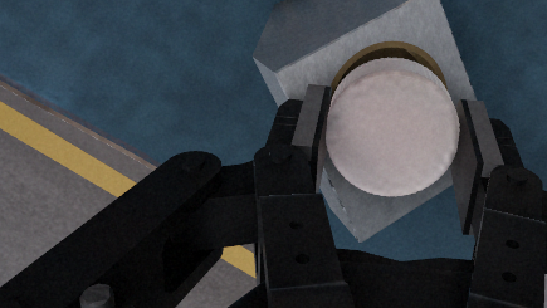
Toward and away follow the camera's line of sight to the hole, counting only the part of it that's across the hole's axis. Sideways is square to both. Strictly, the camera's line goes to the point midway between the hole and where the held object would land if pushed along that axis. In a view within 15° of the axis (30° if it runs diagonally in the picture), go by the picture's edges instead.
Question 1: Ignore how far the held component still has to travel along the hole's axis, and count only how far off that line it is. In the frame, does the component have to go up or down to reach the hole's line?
It has to go up in the frame.
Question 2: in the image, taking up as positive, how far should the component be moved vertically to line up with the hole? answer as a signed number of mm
+2.4 mm
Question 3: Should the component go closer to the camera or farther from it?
Farther
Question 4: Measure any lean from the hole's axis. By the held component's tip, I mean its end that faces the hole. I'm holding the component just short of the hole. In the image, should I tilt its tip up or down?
Down
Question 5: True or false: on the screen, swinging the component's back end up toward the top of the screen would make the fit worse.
False
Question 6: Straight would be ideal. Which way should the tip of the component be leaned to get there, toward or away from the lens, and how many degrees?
Toward the lens, 18°
